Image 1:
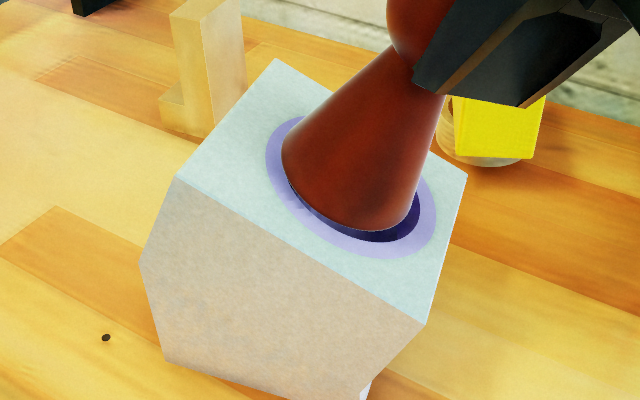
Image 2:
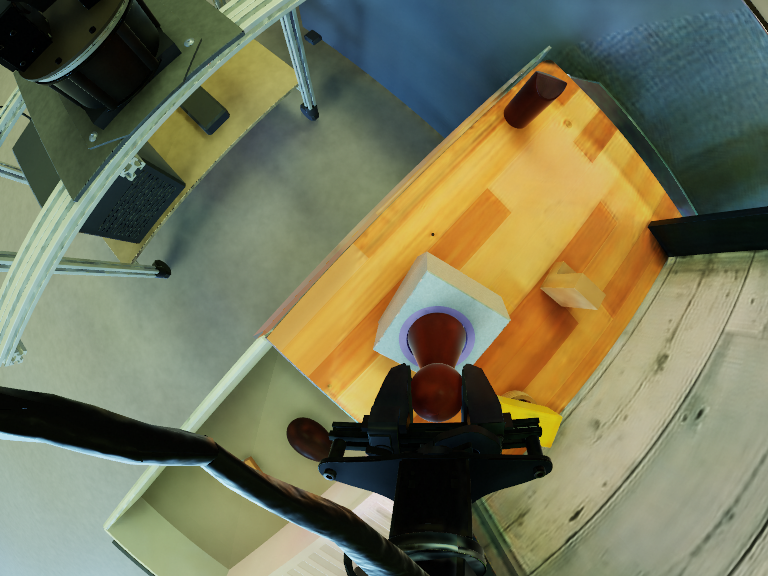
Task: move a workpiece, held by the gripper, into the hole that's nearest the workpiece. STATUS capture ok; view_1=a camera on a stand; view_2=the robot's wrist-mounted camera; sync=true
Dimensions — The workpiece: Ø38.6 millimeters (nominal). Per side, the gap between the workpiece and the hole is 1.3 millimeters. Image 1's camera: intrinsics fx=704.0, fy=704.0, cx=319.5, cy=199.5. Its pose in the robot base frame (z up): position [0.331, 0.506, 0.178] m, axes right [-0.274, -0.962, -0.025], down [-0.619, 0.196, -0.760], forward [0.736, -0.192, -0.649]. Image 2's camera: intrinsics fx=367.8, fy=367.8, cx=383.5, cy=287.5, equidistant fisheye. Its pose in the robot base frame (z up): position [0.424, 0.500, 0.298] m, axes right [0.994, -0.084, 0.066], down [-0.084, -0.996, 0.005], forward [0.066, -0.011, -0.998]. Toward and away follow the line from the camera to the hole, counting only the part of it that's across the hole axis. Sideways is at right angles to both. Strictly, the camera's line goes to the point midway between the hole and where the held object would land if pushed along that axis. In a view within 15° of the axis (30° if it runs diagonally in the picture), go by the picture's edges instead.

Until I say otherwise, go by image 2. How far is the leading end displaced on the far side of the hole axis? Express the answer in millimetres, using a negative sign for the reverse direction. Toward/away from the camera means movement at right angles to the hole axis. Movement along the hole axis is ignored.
-3.5

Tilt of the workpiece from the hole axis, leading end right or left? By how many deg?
1° right

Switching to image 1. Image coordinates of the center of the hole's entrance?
[353, 181]

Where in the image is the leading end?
[345, 175]

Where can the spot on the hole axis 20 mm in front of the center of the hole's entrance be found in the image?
[388, 130]

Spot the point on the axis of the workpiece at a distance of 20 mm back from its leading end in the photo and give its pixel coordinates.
[380, 123]

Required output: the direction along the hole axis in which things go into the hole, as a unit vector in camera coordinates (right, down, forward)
[-0.41, 0.64, 0.65]

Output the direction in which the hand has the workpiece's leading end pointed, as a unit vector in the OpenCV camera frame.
[-0.41, 0.63, 0.66]

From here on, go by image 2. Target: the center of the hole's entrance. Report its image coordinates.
[437, 340]

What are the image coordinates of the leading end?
[436, 337]

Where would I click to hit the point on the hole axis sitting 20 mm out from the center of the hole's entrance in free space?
[437, 357]

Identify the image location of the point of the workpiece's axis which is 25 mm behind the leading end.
[437, 359]

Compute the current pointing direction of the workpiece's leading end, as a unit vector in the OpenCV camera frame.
[0.12, -0.41, 0.90]

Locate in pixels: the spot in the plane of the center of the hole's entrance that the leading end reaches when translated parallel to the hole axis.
[436, 335]

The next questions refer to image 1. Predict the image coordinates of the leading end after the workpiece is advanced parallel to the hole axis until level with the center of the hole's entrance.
[342, 180]
